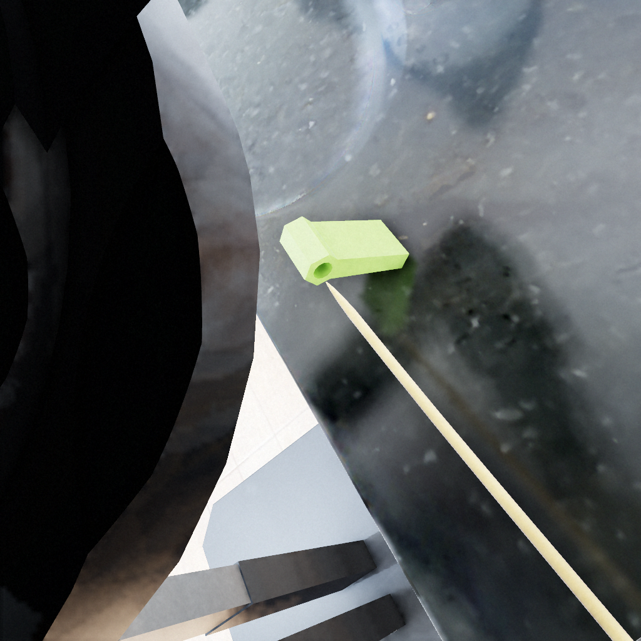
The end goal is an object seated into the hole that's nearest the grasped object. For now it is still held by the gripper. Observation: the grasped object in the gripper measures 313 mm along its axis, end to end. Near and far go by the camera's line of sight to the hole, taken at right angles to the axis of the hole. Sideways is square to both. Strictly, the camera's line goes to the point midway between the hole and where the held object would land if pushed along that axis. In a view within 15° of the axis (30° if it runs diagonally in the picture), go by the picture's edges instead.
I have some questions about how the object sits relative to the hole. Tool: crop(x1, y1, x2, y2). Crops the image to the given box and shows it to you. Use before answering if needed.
crop(270, 240, 370, 340)
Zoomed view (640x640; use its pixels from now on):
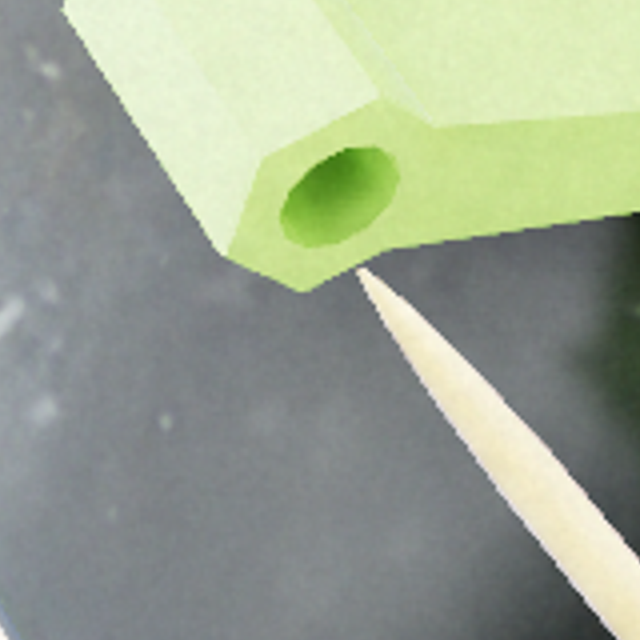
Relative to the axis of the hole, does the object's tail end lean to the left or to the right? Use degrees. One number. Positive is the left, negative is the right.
-5
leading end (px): (361, 271)
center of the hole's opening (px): (340, 197)
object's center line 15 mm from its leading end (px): (473, 405)
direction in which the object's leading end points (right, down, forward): [-0.49, -0.64, 0.58]
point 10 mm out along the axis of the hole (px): (405, 293)
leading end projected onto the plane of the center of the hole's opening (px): (319, 210)
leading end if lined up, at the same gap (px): (382, 258)
